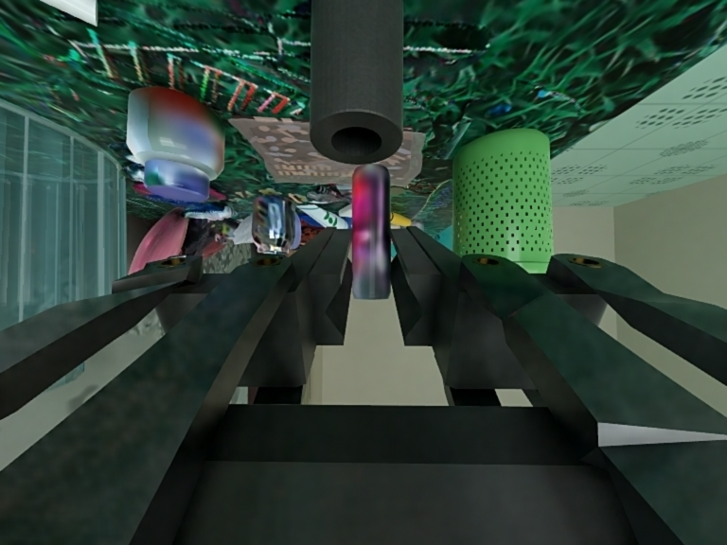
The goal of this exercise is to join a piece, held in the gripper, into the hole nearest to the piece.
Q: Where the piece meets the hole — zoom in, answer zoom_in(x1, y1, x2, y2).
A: zoom_in(250, 100, 480, 330)
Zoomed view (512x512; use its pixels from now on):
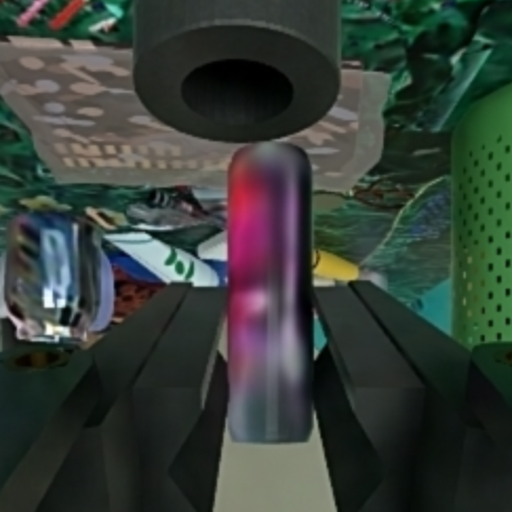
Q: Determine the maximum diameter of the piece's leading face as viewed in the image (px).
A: 81 px
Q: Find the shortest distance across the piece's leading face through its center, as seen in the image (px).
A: 37 px
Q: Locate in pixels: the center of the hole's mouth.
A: (237, 94)
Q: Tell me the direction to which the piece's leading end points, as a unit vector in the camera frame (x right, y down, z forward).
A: [0.00, -1.00, 0.04]
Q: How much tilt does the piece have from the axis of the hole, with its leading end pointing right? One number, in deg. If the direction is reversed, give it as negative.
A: 0
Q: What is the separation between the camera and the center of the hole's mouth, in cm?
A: 11.8 cm
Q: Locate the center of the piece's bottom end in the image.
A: (269, 159)
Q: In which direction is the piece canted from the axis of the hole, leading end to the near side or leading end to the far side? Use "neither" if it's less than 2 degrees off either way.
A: neither
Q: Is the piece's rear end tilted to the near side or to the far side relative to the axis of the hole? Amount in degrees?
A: 0 degrees
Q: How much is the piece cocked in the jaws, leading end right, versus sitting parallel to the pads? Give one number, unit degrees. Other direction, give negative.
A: 0
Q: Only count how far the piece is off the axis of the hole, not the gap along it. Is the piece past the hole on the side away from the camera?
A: Yes
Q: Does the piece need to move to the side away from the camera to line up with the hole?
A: No
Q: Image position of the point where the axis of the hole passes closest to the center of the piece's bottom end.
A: (237, 137)
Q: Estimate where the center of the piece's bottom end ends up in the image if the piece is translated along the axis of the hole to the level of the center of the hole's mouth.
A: (270, 120)
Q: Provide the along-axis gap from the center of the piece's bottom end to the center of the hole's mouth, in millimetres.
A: 8.3 mm
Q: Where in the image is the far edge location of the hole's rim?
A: (238, 124)
